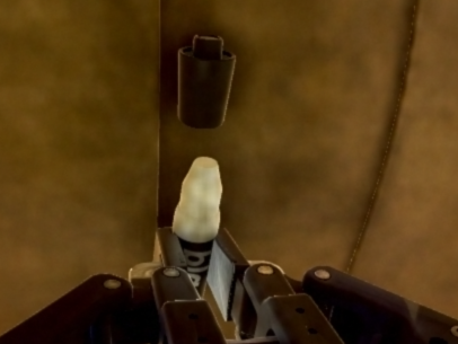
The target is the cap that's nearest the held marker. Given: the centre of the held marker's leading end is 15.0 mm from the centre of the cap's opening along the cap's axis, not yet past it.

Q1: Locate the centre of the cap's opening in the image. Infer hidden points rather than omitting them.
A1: (200, 119)
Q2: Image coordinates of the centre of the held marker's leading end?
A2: (206, 162)
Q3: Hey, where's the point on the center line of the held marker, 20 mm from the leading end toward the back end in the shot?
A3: (198, 210)
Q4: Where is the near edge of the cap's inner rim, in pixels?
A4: (199, 127)
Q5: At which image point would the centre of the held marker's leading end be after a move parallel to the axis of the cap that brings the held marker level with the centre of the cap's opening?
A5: (211, 122)
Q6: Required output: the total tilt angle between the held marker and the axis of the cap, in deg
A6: 1°
